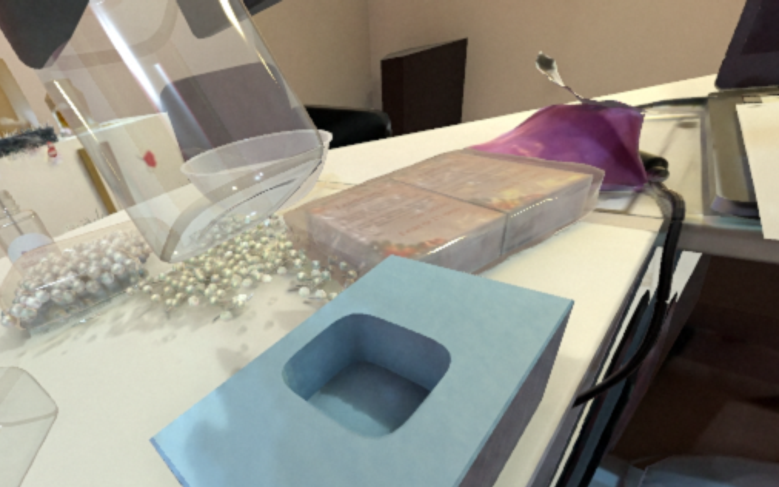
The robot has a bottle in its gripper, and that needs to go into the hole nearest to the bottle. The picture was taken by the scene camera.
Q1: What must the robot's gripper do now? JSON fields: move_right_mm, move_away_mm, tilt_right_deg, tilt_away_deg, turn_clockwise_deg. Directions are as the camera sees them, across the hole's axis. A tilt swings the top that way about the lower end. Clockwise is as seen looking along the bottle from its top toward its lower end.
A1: {"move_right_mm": 17.4, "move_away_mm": -2.0, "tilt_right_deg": 21, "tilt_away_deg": -28, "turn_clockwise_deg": -1}
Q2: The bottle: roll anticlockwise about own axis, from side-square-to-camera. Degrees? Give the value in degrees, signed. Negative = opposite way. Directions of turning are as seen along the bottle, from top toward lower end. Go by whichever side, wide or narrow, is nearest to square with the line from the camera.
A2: 30
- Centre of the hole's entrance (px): (363, 363)
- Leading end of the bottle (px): (244, 218)
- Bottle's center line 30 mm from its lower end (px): (145, 58)
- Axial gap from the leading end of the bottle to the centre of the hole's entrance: 37.6 mm
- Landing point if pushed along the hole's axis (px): (287, 370)
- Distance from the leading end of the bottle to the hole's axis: 17.5 mm
